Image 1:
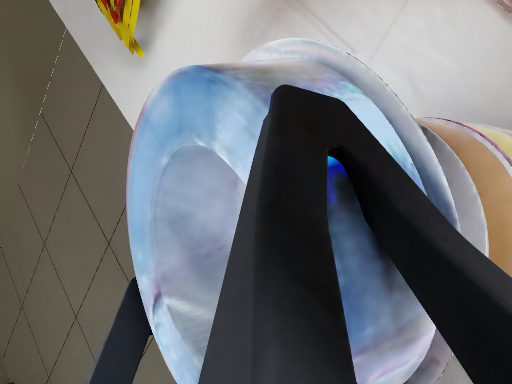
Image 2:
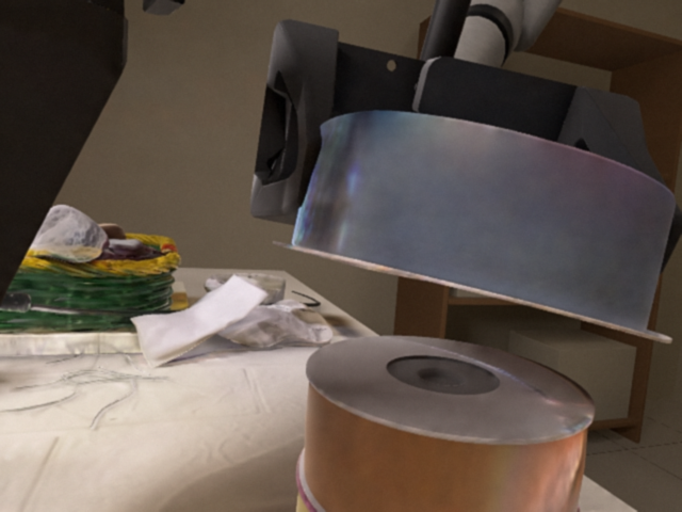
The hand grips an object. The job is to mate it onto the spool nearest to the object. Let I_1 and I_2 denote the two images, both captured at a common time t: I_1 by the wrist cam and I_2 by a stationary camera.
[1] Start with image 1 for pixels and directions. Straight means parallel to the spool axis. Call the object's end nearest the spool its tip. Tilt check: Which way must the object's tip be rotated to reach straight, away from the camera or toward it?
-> The tip must be rotated 6° away from the camera.
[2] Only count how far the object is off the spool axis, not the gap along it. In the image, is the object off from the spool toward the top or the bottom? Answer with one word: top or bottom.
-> top
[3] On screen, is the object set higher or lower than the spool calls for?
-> higher
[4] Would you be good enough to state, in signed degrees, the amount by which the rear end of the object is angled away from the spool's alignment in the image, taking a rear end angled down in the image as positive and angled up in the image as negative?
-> +8°
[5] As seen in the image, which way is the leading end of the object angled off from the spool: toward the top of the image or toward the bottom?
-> top
